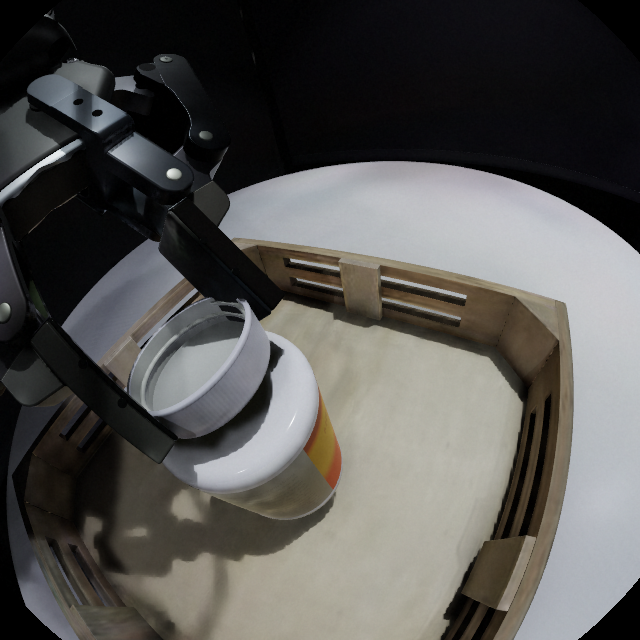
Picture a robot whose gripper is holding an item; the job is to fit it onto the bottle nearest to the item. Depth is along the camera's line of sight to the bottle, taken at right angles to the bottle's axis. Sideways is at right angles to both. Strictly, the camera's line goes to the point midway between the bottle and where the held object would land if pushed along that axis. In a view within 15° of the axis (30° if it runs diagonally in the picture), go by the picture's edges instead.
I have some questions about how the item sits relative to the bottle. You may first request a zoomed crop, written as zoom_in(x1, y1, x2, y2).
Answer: zoom_in(50, 270, 330, 550)
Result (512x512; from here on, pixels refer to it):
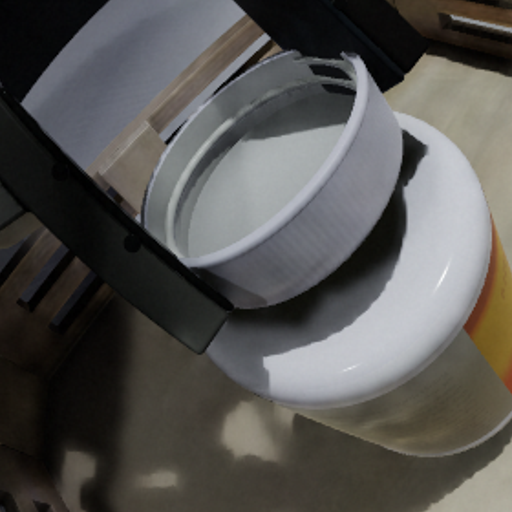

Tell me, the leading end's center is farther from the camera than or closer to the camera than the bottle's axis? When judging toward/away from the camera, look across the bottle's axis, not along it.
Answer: Farther

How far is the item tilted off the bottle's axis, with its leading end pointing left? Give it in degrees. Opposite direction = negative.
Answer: -5

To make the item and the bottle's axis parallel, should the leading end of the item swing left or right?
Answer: Left

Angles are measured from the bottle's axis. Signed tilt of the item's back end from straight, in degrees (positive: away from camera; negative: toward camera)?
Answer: +9°

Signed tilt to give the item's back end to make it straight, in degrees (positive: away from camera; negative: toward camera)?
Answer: -9°

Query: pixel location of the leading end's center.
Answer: [287, 190]

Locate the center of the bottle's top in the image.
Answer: [309, 224]

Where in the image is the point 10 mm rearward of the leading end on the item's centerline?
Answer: [246, 146]

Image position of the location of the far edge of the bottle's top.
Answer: [247, 145]

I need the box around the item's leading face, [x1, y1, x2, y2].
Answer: [192, 94, 404, 310]

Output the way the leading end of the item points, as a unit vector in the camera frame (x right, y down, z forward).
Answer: [0.34, 0.71, 0.62]

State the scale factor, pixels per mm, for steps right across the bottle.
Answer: 6.2

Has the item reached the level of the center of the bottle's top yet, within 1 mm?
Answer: No

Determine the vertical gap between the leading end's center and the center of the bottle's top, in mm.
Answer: 8 mm

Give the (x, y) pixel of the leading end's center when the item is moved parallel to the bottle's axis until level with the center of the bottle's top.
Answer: [309, 218]
